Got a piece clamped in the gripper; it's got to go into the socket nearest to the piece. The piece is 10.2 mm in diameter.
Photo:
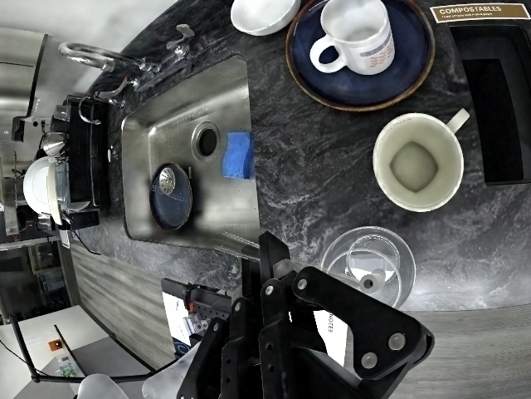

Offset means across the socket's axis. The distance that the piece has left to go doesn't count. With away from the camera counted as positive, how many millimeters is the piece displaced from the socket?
8.8 mm
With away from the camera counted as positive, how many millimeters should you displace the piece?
-8.8 mm
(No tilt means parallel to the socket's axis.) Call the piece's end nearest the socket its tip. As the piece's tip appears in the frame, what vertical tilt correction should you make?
Tip tilted up
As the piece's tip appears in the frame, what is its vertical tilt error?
Tip tilted down
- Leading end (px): [356, 283]
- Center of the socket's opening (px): [368, 284]
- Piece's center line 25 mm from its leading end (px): [349, 281]
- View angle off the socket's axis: 17°
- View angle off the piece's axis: 19°
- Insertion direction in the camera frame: [0.64, 0.24, 0.73]
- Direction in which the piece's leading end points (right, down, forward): [0.62, 0.37, 0.69]
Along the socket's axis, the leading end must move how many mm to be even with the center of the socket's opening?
Hard to tell from this far: roughly 0 to 33 mm. A closer look would settle it.
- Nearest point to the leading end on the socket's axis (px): [363, 284]
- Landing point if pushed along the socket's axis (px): [361, 282]
